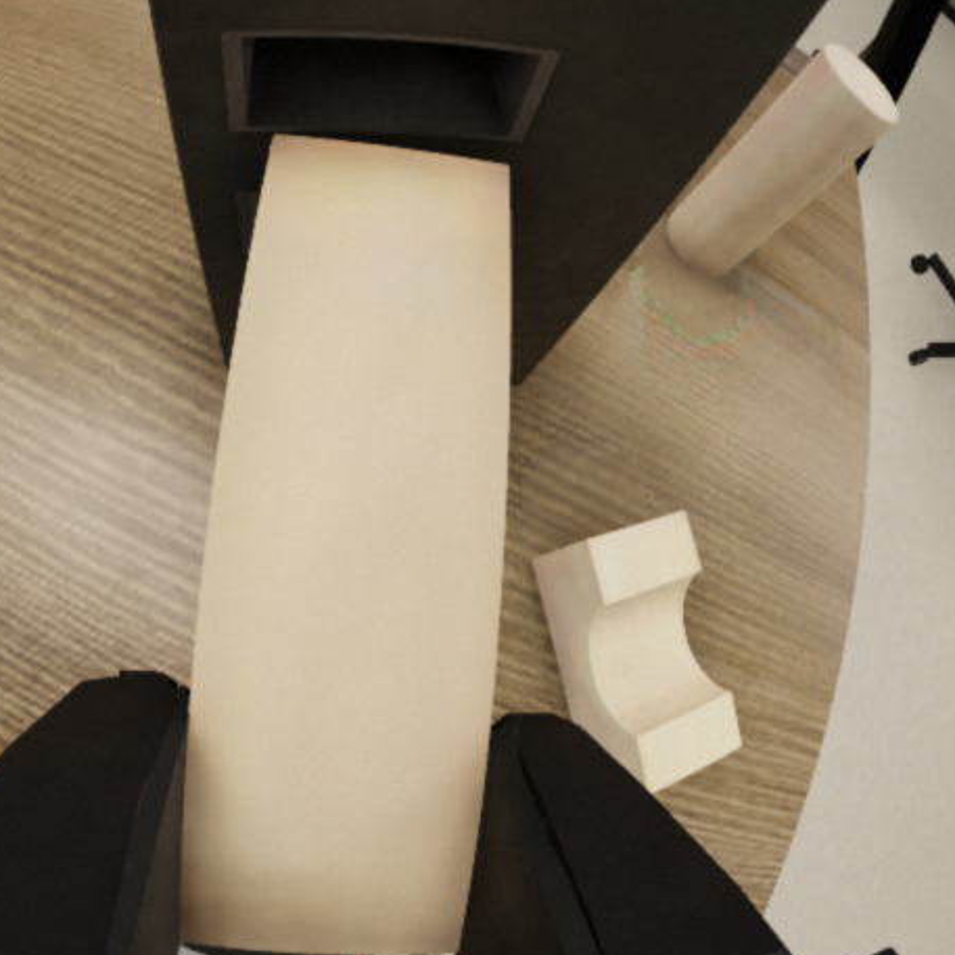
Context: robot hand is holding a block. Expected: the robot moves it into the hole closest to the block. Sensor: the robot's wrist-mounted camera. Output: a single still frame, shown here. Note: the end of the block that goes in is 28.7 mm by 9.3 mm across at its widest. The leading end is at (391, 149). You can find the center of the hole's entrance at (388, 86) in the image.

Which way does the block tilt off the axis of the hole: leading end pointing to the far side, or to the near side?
Near side
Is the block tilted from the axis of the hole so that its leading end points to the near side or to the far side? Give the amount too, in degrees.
Near side, 6.9 degrees
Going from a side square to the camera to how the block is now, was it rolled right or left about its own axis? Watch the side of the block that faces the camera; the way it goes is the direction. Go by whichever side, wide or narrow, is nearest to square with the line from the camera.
Right
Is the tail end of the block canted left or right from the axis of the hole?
Left
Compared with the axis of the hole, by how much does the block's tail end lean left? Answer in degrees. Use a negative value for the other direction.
+9.2
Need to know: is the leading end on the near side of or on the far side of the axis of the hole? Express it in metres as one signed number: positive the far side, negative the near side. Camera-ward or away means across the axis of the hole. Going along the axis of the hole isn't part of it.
+0.006
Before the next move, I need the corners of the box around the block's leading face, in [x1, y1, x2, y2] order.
[274, 126, 510, 176]
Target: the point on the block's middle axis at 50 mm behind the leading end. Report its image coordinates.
(350, 578)
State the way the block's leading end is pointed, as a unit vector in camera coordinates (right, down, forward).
[0.09, -0.97, 0.21]
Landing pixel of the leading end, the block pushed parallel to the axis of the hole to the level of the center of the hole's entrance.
(388, 120)
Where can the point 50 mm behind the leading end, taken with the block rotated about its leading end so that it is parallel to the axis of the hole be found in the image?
(428, 579)
